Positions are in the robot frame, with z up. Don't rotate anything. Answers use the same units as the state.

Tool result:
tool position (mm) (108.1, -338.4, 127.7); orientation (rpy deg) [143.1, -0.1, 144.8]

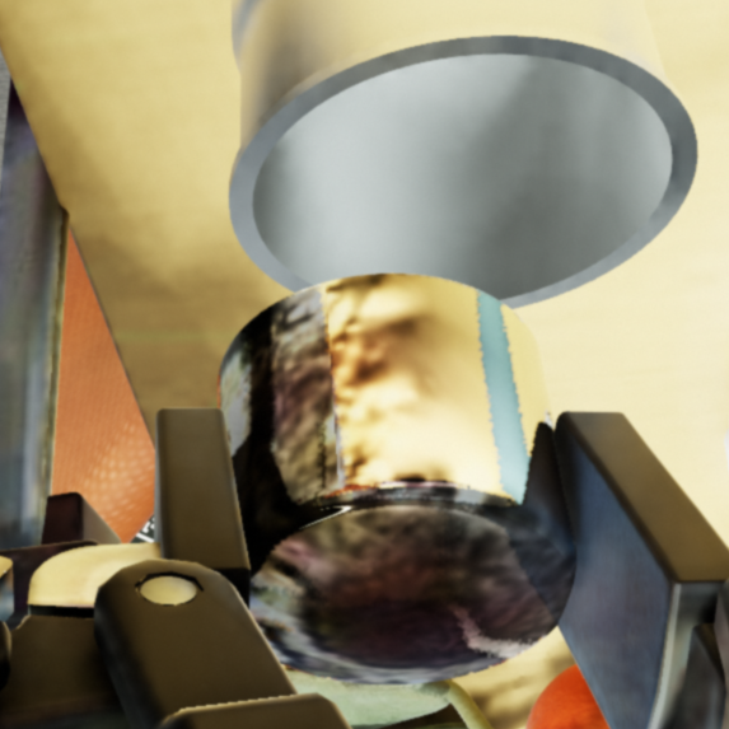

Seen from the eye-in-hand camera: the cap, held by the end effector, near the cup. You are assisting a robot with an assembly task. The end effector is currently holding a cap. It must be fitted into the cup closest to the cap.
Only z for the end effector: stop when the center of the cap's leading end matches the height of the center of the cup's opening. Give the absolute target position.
(108.1, -338.4, 99.6)
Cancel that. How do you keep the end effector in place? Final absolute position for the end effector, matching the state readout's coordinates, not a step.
(108.1, -338.4, 127.7)
